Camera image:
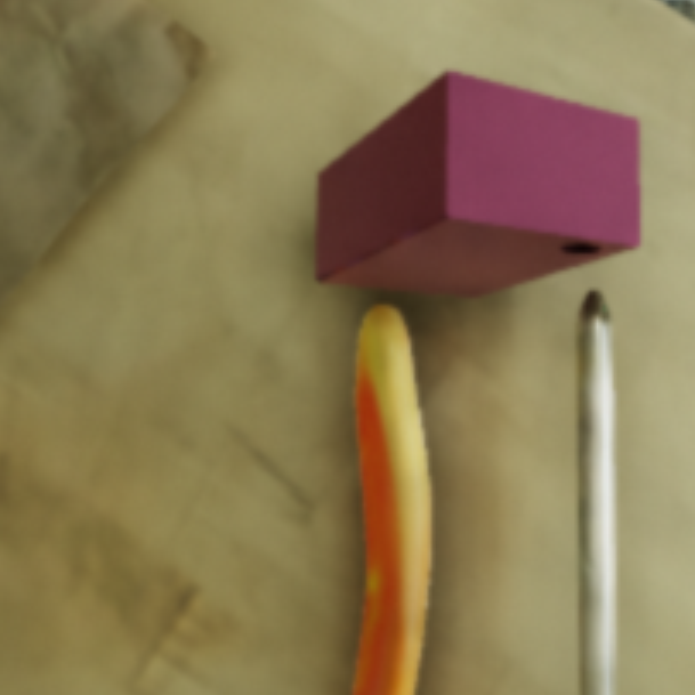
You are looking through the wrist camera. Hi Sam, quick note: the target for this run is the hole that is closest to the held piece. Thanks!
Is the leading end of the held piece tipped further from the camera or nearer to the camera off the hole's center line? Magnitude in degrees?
0°

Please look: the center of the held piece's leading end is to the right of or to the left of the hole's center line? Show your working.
Leading end at [594, 290], hole at [580, 249]
Gap along the axis ≈ 6.5 mm
Pushed straight in, it lands at [593, 252]
Its miss has a component of 12.8 px to the right
Scale that way ≈ 6.08 px/mm
Offset = 12.8 / 6.08 = 2.1 mm
Answer: Right
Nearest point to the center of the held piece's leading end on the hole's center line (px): [581, 288]
